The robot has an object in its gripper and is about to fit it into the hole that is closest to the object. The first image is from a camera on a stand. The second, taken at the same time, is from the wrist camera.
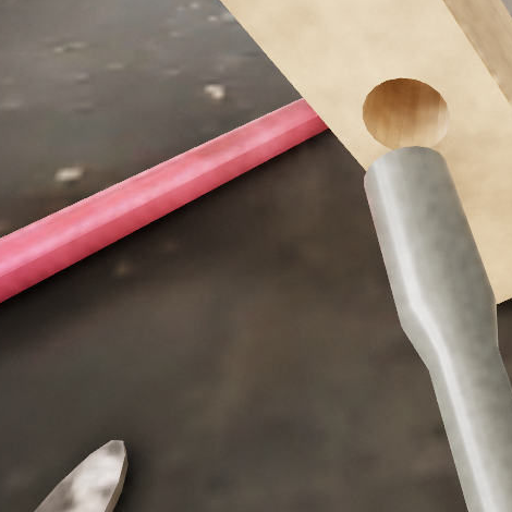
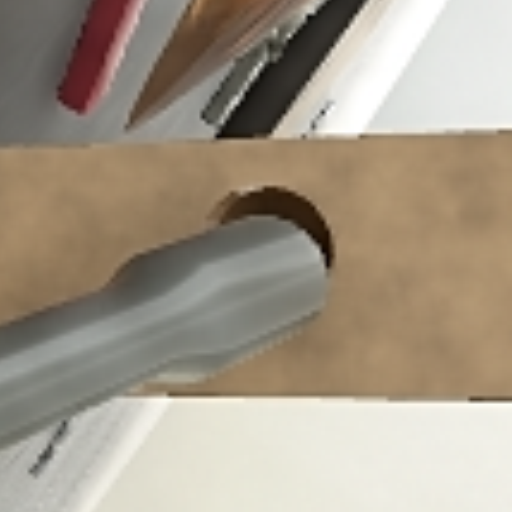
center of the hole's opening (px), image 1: (406, 116)
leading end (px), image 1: (406, 176)
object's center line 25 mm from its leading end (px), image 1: (444, 296)
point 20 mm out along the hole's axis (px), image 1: (397, 174)
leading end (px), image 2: (267, 275)
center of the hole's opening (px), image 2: (266, 248)
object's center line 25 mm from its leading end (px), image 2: (179, 311)
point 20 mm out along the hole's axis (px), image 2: (261, 252)
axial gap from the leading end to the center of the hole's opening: 23.2 mm
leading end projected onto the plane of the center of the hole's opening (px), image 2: (272, 269)
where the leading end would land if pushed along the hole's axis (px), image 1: (416, 108)

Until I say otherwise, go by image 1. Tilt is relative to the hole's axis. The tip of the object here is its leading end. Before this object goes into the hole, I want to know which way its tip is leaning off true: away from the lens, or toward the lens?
Toward the lens

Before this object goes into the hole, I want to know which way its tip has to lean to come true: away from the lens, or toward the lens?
Away from the lens

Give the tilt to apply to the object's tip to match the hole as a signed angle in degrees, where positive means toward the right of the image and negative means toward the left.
+19°

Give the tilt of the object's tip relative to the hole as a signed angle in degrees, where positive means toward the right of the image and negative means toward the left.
-19°

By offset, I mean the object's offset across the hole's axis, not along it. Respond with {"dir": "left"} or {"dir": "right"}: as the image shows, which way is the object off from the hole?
{"dir": "right"}

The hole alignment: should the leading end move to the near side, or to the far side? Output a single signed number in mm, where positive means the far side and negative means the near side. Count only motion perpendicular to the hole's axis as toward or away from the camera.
2.2

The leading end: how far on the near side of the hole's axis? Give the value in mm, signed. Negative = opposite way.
2.2

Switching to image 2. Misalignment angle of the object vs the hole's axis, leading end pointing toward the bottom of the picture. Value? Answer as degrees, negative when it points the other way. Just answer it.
-7

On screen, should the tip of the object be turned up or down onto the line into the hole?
down
